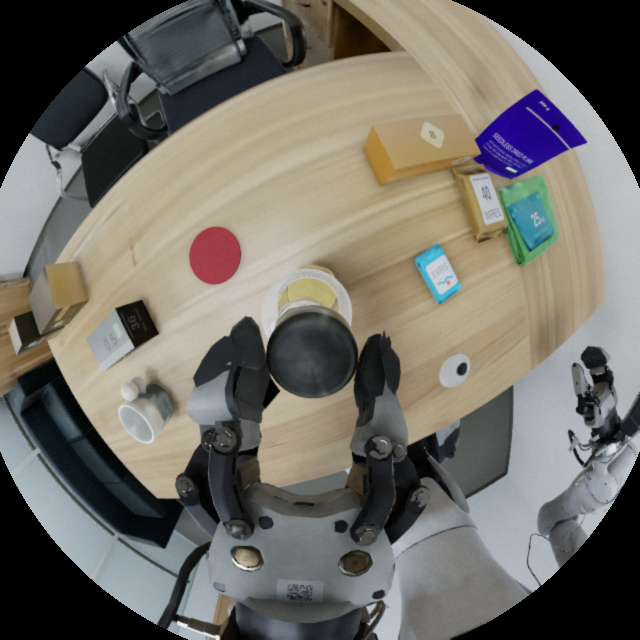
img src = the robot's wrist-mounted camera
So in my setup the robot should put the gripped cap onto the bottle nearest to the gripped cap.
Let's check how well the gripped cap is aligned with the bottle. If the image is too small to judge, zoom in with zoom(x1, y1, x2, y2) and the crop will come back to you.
zoom(220, 250, 390, 420)
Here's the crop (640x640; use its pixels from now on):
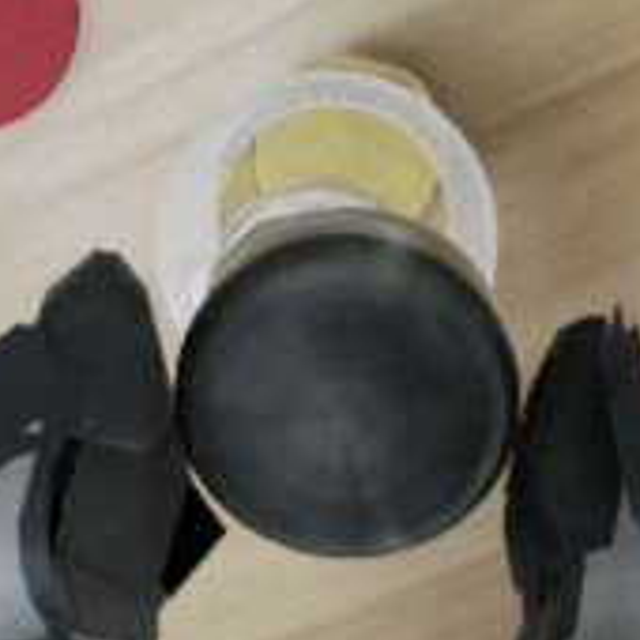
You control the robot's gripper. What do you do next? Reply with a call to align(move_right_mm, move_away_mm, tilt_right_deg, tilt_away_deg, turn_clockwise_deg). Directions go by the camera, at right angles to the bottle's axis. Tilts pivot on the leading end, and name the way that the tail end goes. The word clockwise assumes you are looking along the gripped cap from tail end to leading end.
align(-5.8, 1.9, 1, -1, 0)
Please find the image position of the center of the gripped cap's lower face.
(351,359)
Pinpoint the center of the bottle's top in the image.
(314,323)
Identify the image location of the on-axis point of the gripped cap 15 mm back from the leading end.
(346,405)
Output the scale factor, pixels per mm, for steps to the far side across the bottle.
6.2
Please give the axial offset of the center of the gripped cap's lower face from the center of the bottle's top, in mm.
18.3 mm
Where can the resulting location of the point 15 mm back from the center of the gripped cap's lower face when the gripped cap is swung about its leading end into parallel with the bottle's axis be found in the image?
(348,404)
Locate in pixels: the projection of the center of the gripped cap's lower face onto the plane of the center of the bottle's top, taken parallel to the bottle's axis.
(353,317)
